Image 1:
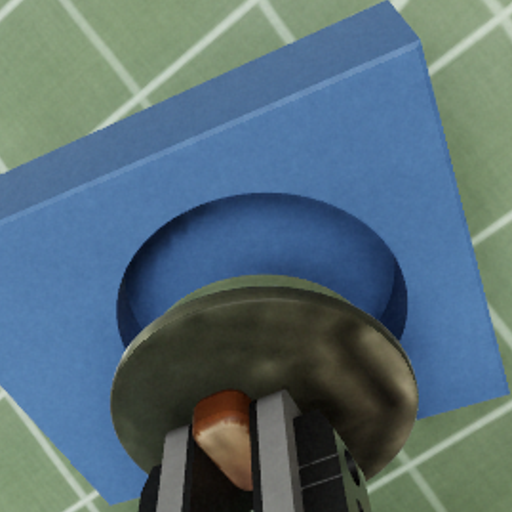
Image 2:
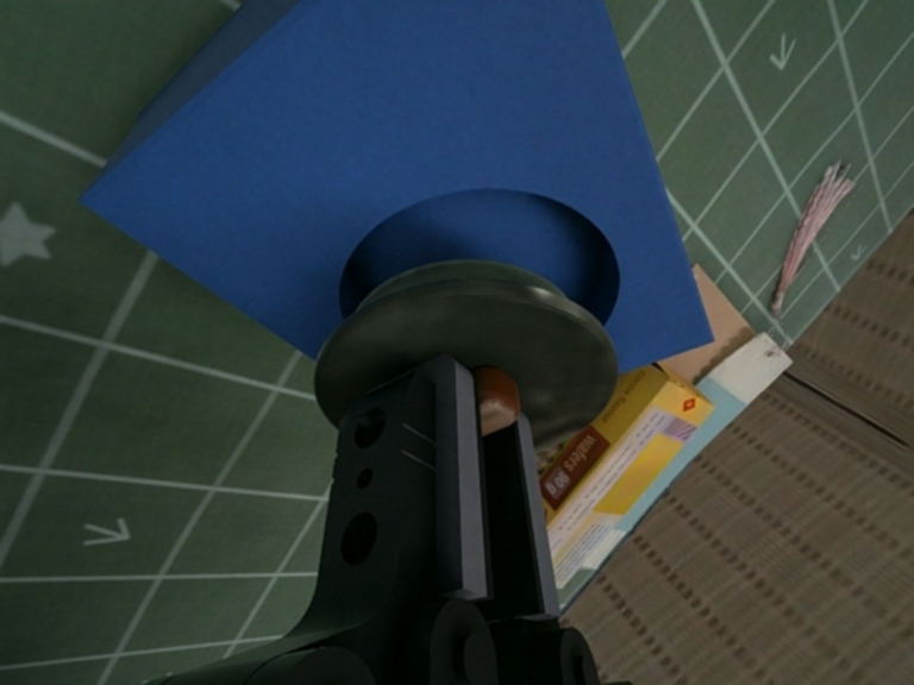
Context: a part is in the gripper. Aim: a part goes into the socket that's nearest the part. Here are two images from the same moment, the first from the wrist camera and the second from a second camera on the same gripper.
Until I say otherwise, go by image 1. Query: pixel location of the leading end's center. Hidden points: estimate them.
[260, 368]

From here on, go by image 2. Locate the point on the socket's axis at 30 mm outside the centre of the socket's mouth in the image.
[490, 424]

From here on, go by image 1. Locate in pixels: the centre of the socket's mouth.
[261, 322]

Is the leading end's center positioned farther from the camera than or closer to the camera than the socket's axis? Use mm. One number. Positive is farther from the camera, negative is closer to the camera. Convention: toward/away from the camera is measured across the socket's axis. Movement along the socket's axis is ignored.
4.1

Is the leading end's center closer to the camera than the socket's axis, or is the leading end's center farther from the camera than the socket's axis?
farther

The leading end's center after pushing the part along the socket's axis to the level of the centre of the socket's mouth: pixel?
[259, 336]

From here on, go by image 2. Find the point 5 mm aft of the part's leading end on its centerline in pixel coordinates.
[464, 363]

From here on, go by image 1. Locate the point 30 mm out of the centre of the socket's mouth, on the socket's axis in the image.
[267, 427]

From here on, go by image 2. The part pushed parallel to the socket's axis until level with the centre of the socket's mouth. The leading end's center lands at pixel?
[461, 310]

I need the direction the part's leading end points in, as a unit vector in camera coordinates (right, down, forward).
[-0.04, -0.77, 0.64]

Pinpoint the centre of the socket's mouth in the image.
[479, 309]

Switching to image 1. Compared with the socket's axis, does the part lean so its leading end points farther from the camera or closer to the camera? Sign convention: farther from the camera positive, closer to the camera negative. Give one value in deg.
-0.1

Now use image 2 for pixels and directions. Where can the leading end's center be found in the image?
[463, 345]
